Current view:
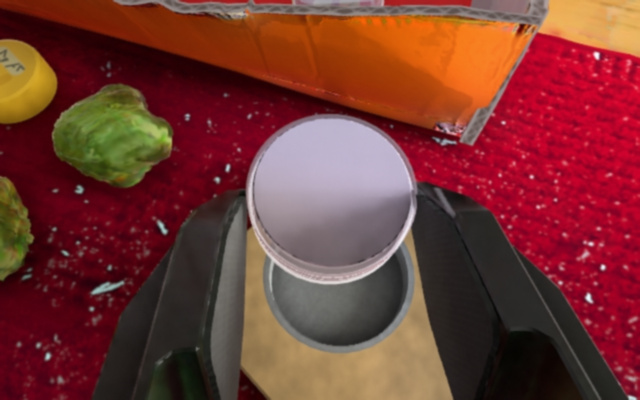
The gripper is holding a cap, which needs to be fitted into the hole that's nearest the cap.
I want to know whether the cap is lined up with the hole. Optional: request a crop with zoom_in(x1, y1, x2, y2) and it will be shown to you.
zoom_in(100, 0, 480, 380)
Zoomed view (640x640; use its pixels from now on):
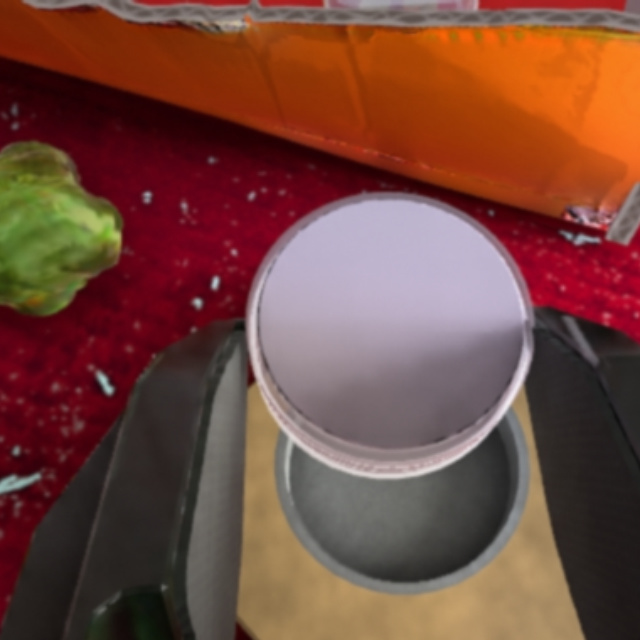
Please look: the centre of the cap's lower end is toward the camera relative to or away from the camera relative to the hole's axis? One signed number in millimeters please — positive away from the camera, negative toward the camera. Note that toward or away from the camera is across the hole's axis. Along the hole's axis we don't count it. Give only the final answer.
9
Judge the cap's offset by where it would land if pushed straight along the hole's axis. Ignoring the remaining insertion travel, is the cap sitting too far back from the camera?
Yes.
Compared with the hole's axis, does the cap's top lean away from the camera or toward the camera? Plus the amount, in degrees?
Toward, 3°
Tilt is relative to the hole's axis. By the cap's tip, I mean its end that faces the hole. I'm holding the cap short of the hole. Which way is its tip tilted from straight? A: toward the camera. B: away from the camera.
B
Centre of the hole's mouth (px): (402, 460)
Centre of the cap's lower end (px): (385, 349)
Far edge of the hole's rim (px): (421, 354)
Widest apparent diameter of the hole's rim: 235 px
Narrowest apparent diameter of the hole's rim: 228 px
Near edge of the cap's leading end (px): (360, 477)
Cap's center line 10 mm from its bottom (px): (389, 325)
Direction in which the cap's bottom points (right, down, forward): [-0.04, 0.34, 0.94]
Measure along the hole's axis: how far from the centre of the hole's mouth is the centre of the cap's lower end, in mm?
Unclear when looking along the axis: roughly 18 to 33 mm. A look from the side would help.
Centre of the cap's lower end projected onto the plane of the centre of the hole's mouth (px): (378, 408)
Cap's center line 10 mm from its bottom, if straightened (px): (389, 321)
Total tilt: 3°
